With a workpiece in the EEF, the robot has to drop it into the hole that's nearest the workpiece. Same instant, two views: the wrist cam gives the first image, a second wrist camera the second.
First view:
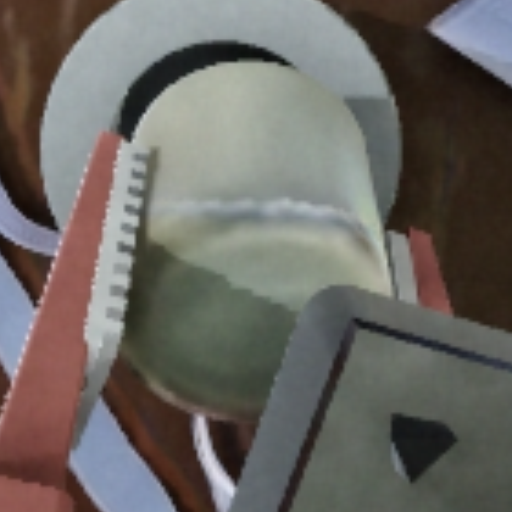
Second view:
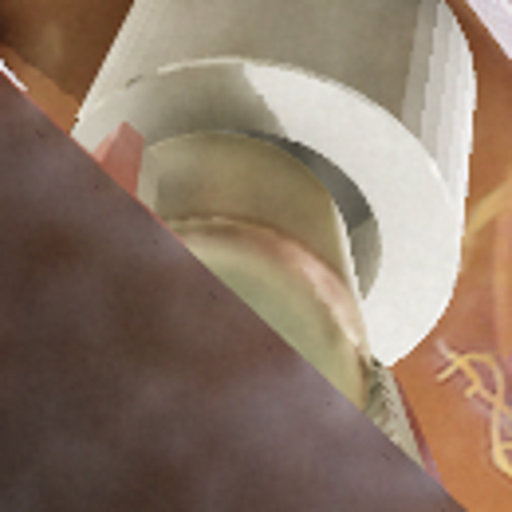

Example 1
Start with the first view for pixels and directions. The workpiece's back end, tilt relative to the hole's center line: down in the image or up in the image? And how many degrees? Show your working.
Leading end at (248, 163)
30 mm back along its center line: (250, 273)
If it were straight, that would be at (256, 202)
The difference has a component of 75.2 px down in the image
At about 7.02 px/mm, that's 75.2 / 7.02 = 10.7 mm
Its back end leans asin(10.7 / 30) = 21° that way, so its leading end points up in the image
Answer: Down, 21 degrees

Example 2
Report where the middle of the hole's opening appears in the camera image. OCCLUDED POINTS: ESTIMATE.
(223, 157)

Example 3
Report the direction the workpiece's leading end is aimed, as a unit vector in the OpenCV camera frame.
[-0.03, -0.56, 0.83]

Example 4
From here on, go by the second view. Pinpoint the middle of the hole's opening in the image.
(249, 241)

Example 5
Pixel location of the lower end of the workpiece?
(214, 258)

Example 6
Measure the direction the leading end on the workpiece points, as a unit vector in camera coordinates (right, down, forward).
[0.02, -0.30, 0.95]

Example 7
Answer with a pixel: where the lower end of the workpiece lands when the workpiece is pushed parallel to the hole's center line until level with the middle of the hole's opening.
(223, 230)

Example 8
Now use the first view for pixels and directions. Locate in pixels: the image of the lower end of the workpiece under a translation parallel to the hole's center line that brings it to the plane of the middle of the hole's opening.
(247, 156)

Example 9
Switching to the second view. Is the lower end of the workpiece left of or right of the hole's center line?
Left
